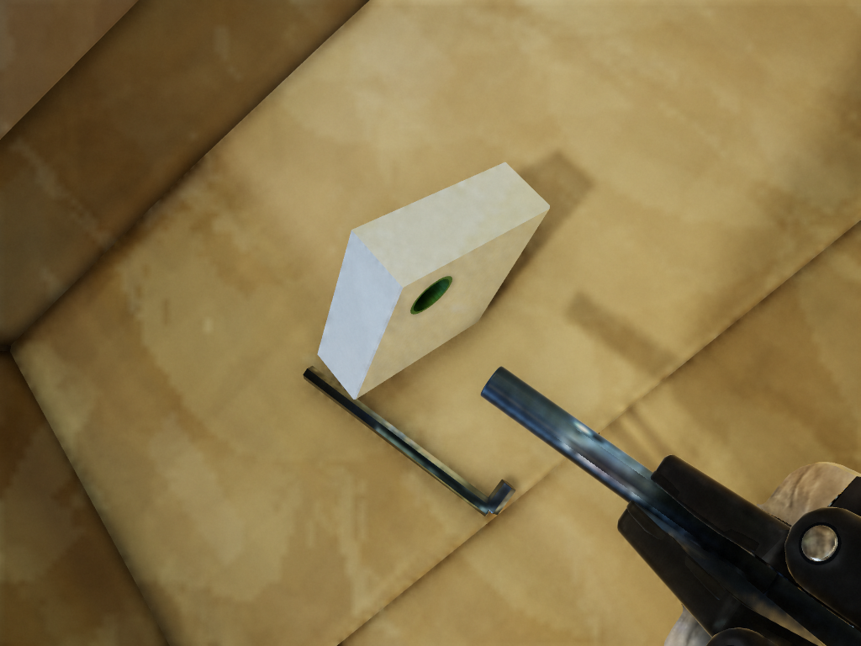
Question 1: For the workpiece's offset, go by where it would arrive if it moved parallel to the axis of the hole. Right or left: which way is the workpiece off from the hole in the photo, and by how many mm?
Left, 2.9 mm
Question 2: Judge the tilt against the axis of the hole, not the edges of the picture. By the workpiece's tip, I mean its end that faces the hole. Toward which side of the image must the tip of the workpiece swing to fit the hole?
Right
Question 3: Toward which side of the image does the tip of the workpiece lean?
Left
